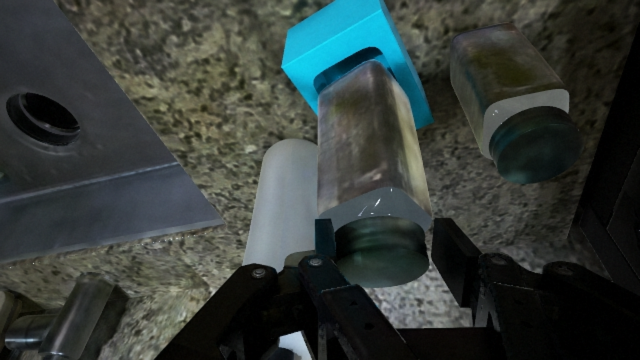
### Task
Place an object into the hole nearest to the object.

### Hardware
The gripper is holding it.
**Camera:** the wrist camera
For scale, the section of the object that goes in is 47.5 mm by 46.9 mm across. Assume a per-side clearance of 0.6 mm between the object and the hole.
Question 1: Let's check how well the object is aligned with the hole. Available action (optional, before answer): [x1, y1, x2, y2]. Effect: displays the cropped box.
[160, 0, 520, 360]
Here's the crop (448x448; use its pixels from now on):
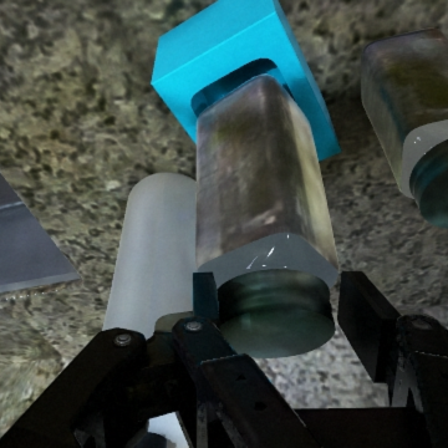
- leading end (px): (253, 120)
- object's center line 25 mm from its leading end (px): (257, 155)
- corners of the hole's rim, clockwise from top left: (183, 98), (270, 50), (308, 125), (228, 162)
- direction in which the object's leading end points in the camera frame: [-0.02, -0.80, 0.60]
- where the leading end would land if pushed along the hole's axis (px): (252, 111)
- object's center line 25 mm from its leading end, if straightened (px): (256, 149)
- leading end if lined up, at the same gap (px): (248, 121)

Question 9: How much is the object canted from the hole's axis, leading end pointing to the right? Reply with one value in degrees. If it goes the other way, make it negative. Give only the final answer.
0

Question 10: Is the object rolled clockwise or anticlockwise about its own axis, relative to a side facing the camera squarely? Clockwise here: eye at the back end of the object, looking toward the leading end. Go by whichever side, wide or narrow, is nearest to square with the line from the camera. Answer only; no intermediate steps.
anticlockwise

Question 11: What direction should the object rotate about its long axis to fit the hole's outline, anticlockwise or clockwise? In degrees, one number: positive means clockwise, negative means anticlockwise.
8

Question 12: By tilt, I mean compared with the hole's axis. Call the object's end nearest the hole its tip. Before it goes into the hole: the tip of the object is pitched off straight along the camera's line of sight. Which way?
Toward the lens

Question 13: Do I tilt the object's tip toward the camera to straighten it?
No.
